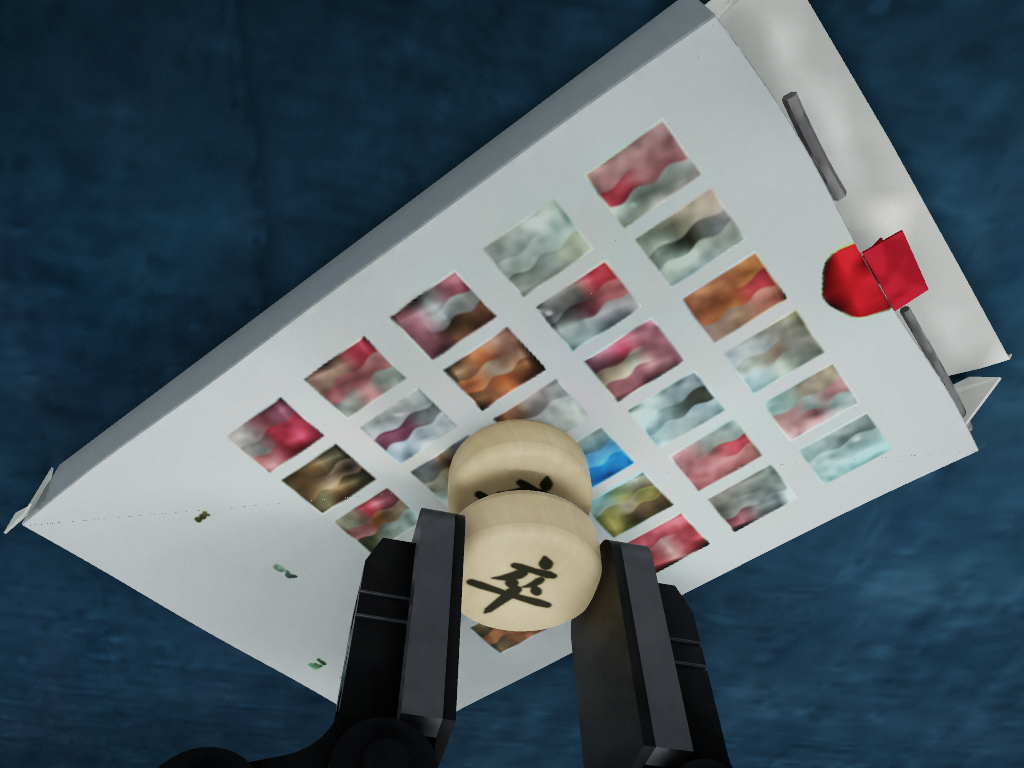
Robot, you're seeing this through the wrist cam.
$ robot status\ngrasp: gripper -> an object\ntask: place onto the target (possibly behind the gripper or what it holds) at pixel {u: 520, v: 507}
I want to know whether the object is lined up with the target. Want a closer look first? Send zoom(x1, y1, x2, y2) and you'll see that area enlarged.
zoom(370, 370, 650, 650)
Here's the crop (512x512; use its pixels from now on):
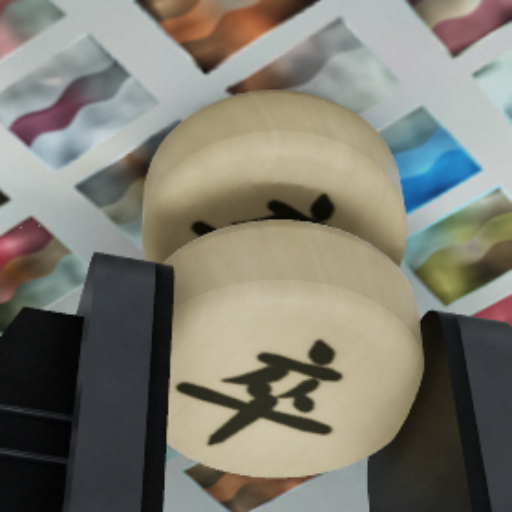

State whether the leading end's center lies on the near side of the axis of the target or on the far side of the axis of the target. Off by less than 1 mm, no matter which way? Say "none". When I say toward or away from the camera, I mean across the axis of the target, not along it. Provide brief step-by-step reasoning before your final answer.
Leading end at (277, 309), target at (275, 250)
Gap along the axis ≈ 7.4 mm
Pushed straight on, it lands at (274, 255)
Its miss has a component of 4.2 px to the far side
Scale that way ≈ 7.96 px/mm
Offset = 4.2 / 7.96 = 0.5 mm
Final answer: none

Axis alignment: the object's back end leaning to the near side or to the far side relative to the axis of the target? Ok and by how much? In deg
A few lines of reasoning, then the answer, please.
If it were straight, the object would be seen about 44° from end-on
It's seen about 49° from end-on
Its back end leans 49 - 44 = 5° to the far side, so its leading end points to the near side
Final answer: 5° to the far side

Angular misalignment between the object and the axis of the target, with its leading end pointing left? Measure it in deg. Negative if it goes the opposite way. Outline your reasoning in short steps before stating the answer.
Leading end at (277, 309)
10 mm back along its center line: (278, 398)
If it were straight, that would be at (281, 391)
The difference has a component of 3.2 px left
At about 11.63 px/mm, that's 3.2 / 11.63 = 0.3 mm
Its back end leans asin(0.3 / 10) = 2° that way, so its leading end points right
Final answer: -2

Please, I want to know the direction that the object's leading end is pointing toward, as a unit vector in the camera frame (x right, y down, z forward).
[-0.01, -0.62, 0.78]
